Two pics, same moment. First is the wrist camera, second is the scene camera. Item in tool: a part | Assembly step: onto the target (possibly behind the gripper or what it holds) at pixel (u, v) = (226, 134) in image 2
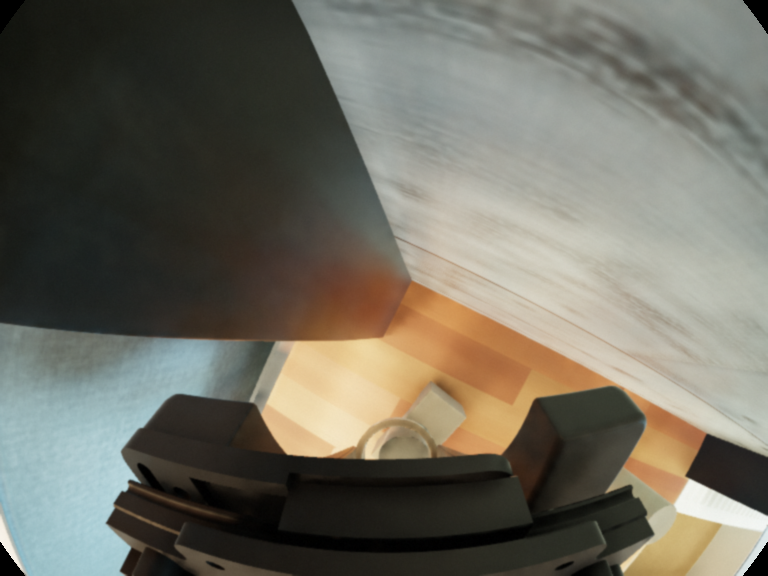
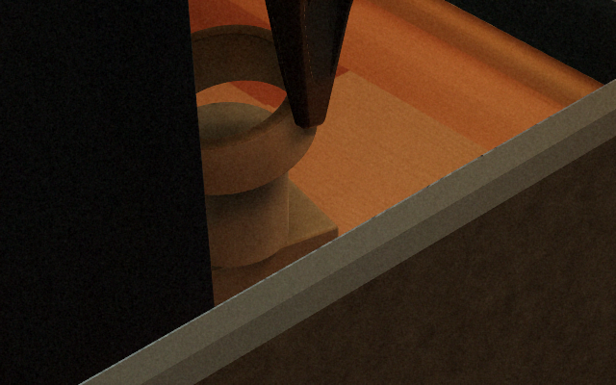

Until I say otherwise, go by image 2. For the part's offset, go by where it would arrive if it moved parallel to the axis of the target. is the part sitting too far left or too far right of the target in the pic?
too far right
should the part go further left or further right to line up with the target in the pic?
further left
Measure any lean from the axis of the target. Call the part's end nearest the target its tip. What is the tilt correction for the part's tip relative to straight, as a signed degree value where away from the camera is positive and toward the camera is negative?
-10.8°
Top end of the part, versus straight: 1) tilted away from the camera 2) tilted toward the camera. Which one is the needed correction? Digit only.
1
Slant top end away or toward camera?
away
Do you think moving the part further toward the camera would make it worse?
Yes
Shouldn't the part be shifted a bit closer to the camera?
No
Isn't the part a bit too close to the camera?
Yes
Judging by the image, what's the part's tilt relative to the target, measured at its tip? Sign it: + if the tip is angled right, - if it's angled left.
10.7°
